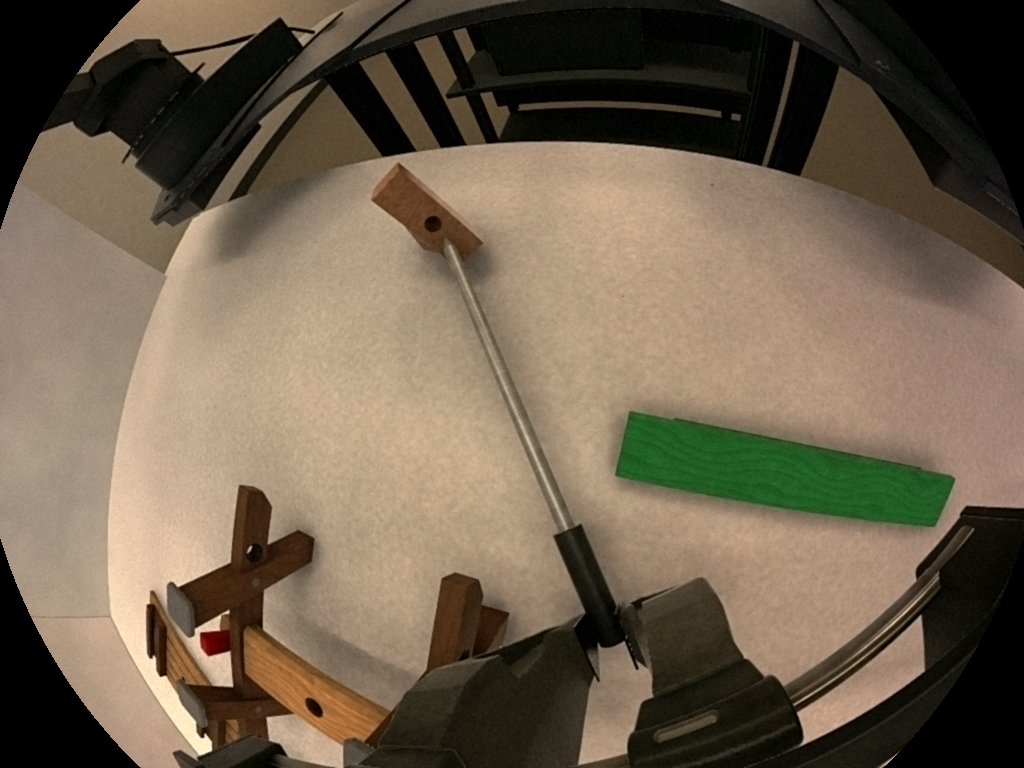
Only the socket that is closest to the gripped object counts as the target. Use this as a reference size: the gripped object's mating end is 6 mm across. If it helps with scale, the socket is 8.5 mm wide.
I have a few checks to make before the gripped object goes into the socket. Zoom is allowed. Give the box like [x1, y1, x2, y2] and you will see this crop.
[390, 200, 490, 300]
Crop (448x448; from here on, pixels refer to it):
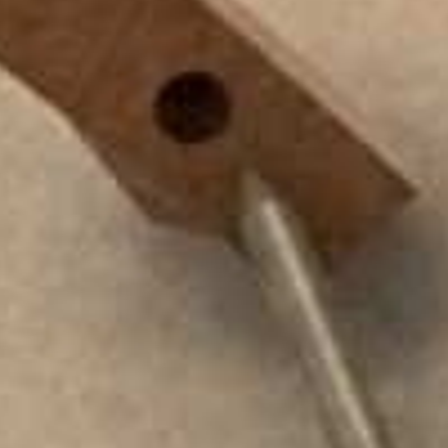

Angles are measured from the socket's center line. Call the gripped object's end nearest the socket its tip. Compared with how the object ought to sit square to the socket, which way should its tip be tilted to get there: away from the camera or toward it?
Away from the camera

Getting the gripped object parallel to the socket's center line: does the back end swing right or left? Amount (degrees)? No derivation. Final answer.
1 degree left

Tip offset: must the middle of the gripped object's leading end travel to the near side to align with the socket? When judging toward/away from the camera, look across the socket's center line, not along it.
yes
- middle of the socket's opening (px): [192, 108]
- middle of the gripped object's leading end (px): [250, 178]
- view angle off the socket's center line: 18 degrees
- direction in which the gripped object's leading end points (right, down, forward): [-0.37, -0.87, 0.34]
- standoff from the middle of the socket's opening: 2.3 mm
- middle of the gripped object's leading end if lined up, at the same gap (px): [194, 114]
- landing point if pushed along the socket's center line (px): [248, 171]
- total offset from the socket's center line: 9.8 mm
